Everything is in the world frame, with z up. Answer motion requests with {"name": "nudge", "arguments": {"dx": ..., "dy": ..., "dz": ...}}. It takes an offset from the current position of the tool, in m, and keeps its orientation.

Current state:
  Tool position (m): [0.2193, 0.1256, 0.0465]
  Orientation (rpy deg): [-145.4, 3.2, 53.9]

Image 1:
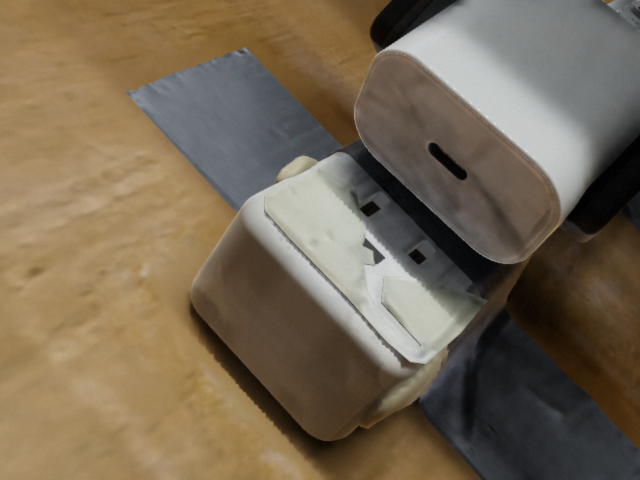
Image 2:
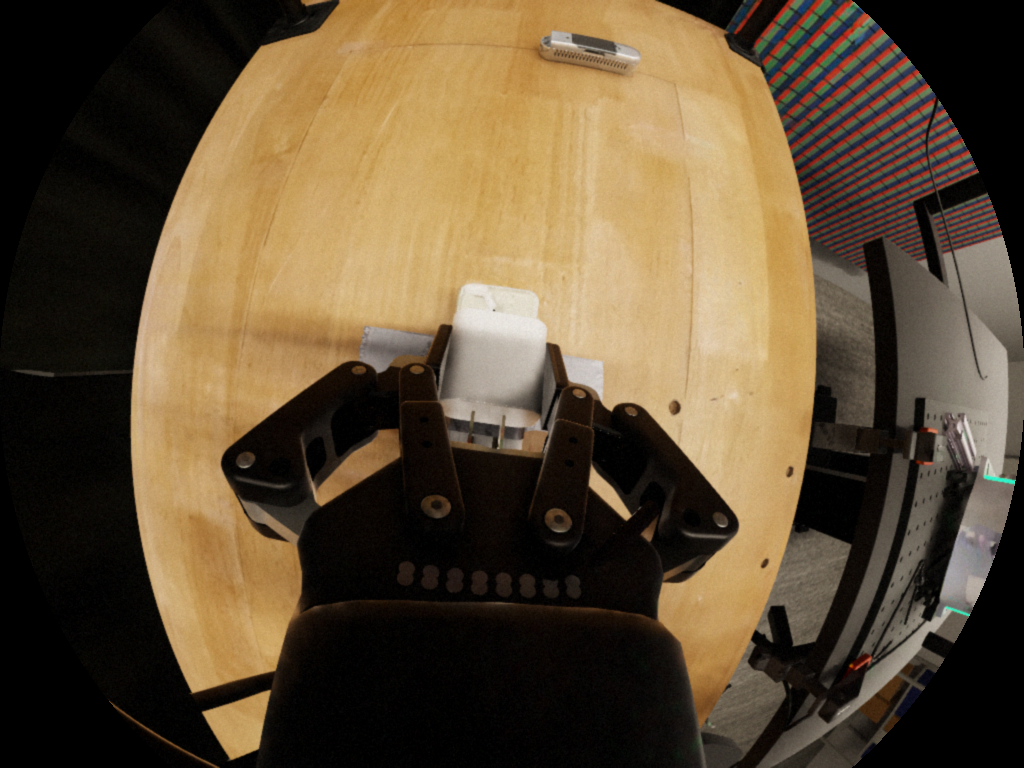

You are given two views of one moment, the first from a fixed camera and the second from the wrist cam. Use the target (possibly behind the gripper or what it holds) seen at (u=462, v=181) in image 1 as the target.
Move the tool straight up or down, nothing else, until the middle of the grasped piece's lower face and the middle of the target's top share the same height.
{"name": "nudge", "arguments": {"dx": 0.0000, "dy": 0.0000, "dz": -0.0114}}
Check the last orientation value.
[-145.4, 3.2, 53.9]
